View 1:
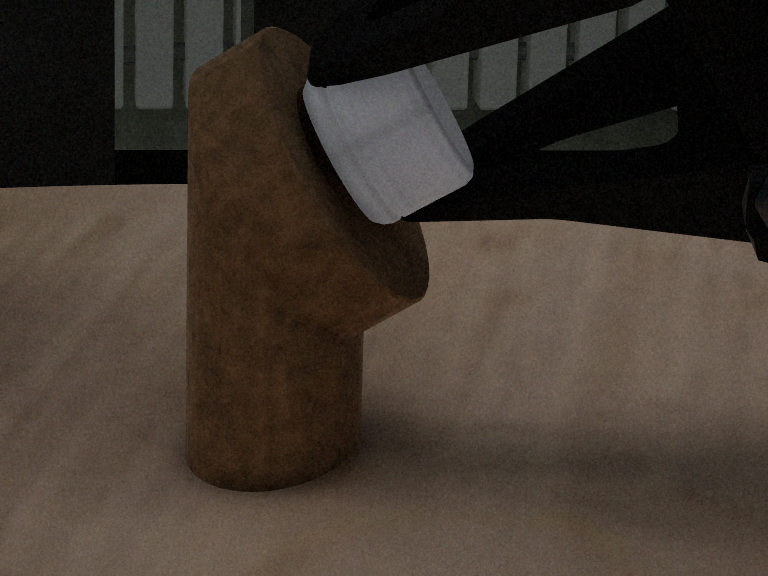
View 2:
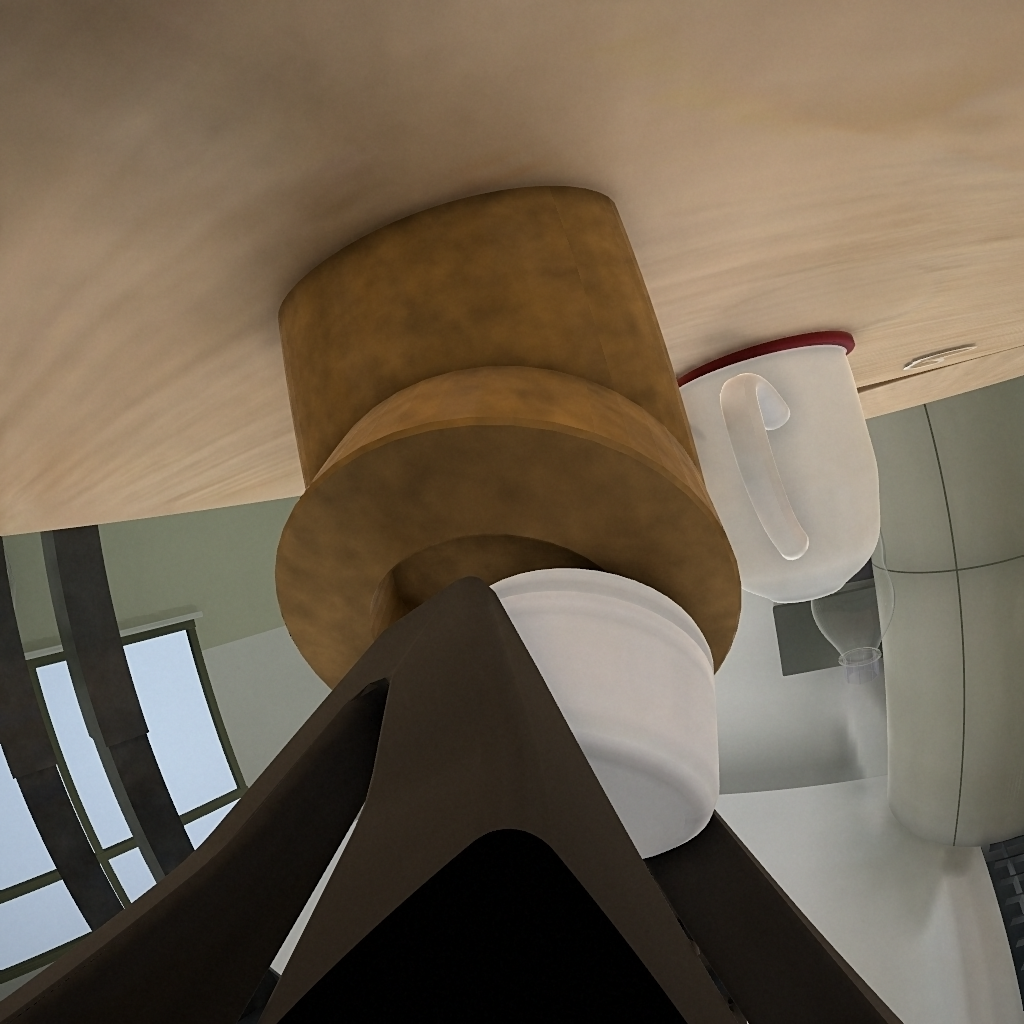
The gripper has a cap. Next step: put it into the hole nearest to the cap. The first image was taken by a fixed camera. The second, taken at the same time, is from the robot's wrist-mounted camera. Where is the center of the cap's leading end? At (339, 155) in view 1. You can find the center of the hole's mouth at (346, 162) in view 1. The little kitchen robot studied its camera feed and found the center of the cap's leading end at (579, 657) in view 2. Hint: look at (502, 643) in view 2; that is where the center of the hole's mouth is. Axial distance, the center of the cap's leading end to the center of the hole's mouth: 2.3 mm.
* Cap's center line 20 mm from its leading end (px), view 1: (430, 106)
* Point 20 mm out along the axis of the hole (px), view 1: (432, 113)
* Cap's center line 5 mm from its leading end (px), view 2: (574, 689)
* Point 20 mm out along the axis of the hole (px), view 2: (487, 783)
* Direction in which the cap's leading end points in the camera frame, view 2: [0.21, -0.55, 0.81]
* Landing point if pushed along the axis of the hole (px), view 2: (579, 643)
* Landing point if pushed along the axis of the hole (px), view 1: (329, 161)
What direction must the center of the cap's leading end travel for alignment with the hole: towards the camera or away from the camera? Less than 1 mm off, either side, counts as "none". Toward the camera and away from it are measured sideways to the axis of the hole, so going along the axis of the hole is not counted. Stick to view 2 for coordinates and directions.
none
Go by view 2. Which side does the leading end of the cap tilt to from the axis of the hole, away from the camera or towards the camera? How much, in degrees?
0 degrees
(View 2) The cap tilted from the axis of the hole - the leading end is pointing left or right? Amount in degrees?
Right, 9 degrees
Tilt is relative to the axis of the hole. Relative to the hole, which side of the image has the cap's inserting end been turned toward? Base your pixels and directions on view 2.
Right
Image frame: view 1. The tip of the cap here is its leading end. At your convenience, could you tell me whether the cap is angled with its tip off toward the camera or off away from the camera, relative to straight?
Toward
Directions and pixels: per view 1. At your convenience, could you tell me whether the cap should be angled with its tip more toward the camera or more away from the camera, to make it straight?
Away
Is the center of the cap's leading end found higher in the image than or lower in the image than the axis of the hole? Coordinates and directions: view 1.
Higher
